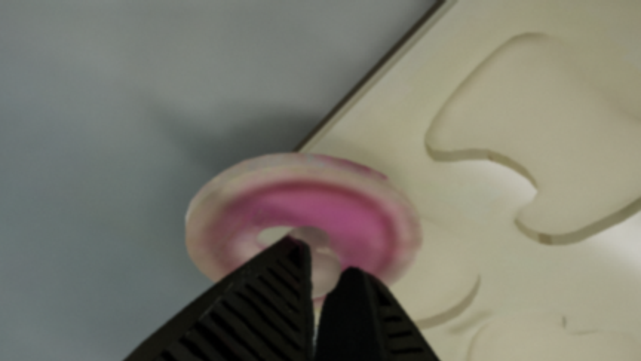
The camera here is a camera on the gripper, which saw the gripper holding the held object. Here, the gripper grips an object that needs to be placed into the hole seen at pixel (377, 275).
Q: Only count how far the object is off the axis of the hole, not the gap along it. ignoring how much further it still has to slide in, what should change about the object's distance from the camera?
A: make it farther
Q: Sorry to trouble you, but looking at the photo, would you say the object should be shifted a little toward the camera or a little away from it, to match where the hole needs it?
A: away
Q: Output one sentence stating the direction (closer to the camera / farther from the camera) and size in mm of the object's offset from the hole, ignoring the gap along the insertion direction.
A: The object is 20.6 mm closer to the camera.
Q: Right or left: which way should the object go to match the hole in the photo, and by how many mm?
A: Right, 15.3 mm
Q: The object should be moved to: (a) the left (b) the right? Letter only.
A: b
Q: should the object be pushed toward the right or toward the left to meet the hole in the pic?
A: toward the right
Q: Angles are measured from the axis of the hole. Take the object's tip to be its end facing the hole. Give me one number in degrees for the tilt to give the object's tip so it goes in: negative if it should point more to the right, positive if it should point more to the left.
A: -10°
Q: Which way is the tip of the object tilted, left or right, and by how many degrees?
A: Left, 10 degrees
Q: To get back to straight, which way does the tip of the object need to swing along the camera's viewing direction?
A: Away from the camera
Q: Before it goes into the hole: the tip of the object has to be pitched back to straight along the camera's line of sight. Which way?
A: Away from the lens
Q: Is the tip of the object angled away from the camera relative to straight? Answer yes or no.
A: no
